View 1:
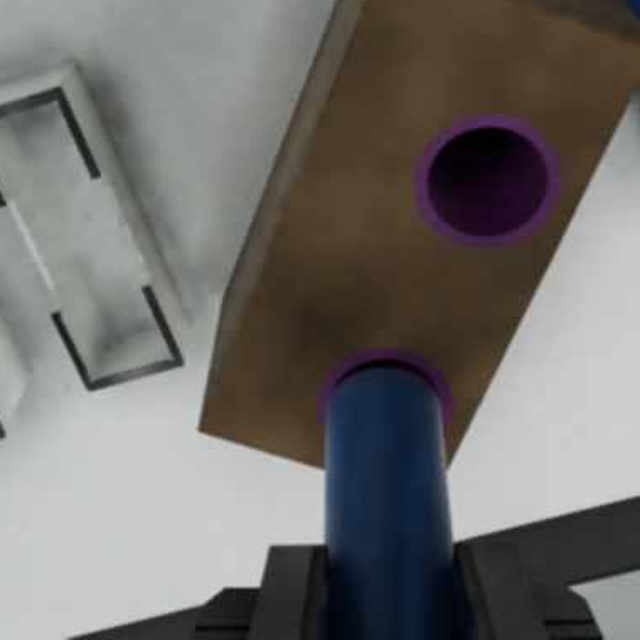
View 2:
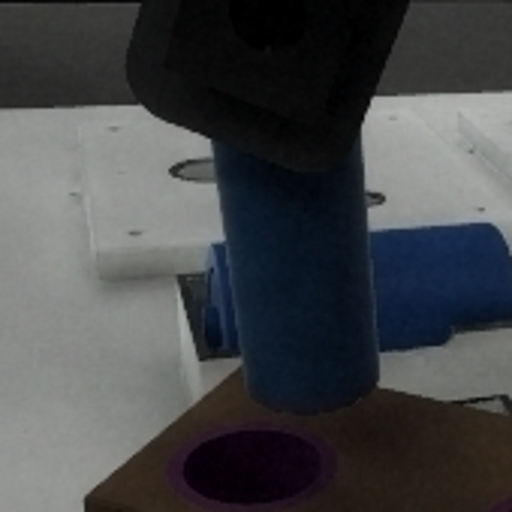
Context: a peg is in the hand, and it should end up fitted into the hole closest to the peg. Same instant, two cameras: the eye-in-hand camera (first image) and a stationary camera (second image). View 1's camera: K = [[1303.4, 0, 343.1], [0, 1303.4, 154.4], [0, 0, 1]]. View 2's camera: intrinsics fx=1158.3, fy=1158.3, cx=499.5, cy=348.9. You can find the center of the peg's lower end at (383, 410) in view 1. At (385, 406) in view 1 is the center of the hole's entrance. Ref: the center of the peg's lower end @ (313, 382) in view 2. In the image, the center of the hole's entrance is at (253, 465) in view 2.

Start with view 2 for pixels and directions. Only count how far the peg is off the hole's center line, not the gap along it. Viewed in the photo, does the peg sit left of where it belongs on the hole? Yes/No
No
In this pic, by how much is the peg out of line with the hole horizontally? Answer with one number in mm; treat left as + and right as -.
-7.5 mm
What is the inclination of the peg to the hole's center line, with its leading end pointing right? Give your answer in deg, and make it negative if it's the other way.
4
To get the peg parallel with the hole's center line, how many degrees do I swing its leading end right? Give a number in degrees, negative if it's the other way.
-4
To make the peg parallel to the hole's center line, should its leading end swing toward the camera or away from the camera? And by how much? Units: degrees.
0 deg
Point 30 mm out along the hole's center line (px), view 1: (388, 541)
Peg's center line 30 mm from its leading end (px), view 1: (390, 572)
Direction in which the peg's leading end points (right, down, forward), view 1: [0.00, -0.47, 0.88]
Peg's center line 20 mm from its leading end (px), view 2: (297, 225)
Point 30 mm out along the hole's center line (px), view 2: (242, 238)
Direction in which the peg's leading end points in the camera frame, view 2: [0.01, 0.88, 0.47]
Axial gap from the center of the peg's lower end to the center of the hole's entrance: 11.7 mm
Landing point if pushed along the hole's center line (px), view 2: (315, 465)
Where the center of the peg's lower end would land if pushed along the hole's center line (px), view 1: (382, 364)
